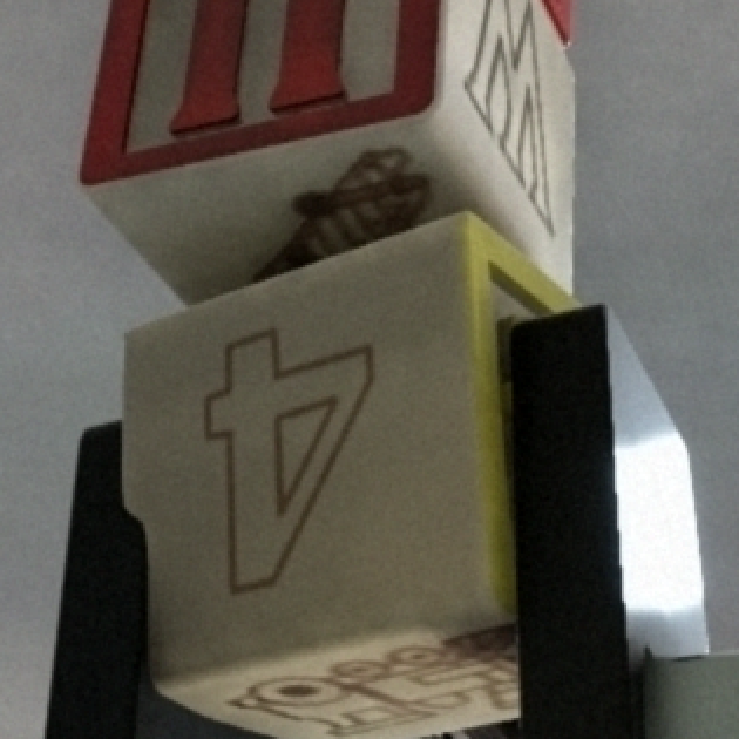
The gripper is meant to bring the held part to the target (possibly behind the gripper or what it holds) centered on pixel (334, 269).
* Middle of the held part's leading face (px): [385, 332]
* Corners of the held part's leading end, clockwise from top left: [120, 320], [463, 200], [632, 343], [325, 435]
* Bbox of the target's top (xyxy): [69, 113, 572, 391]
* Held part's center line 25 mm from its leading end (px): [404, 638]
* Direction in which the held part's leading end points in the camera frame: [-0.07, -0.92, 0.39]
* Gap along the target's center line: 5.3 mm
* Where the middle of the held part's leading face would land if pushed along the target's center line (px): [389, 277]
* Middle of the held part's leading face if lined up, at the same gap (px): [329, 325]
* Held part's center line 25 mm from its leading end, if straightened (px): [363, 626]
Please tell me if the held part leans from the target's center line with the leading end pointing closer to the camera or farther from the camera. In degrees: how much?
Closer, 6°
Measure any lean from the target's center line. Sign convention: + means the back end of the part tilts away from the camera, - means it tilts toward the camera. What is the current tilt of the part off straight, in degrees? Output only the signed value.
+6
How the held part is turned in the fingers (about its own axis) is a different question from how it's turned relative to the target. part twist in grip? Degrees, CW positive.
-8°
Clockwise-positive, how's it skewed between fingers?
-8°
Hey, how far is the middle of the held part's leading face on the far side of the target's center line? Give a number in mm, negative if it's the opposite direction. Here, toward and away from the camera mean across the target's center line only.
0.4
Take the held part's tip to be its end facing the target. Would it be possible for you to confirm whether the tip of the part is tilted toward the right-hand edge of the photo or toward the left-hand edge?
It is tilted toward the left-hand edge.
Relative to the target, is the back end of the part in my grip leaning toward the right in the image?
Yes
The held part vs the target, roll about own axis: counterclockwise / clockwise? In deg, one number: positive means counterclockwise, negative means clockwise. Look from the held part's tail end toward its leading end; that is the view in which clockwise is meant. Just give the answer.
9
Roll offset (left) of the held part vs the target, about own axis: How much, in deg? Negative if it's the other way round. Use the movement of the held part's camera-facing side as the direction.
9
